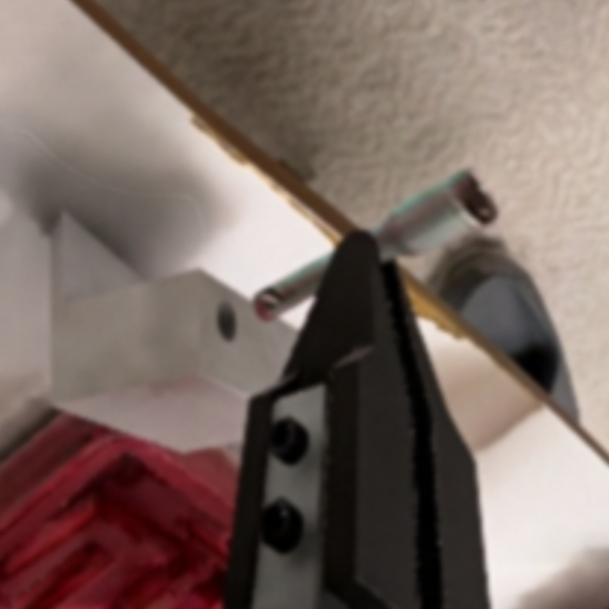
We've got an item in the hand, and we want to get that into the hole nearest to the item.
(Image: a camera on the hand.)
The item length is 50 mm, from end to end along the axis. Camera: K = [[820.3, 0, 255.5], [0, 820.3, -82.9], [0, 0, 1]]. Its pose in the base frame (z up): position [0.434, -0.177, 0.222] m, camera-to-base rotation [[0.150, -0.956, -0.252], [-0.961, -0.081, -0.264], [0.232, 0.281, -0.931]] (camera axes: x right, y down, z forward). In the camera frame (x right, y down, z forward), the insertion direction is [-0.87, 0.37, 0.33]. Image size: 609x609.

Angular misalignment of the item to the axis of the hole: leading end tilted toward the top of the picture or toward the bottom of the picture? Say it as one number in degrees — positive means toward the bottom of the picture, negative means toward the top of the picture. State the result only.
11

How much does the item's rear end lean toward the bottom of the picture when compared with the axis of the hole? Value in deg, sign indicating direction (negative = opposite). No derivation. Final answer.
-11

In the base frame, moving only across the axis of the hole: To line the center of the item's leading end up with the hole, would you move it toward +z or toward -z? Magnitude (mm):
2.6 mm +z

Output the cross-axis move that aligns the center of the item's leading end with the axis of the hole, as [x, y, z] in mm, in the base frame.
[1.0, 2.3, 2.6]

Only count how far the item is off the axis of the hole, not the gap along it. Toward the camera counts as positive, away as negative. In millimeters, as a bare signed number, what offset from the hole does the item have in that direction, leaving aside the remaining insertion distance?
-3.6

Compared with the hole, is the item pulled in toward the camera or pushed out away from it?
Pushed out

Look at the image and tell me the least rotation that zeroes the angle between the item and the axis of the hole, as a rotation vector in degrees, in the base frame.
[-3, -7, -8]
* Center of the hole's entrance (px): [226, 320]
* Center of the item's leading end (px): [259, 308]
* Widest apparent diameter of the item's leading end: 32 px
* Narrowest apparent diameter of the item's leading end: 14 px
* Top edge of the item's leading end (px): [254, 293]
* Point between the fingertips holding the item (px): [365, 233]
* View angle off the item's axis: 61 degrees
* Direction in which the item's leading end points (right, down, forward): [-0.79, 0.54, 0.28]
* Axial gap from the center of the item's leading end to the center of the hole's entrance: 5.5 mm
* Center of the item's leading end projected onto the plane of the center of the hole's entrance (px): [234, 314]
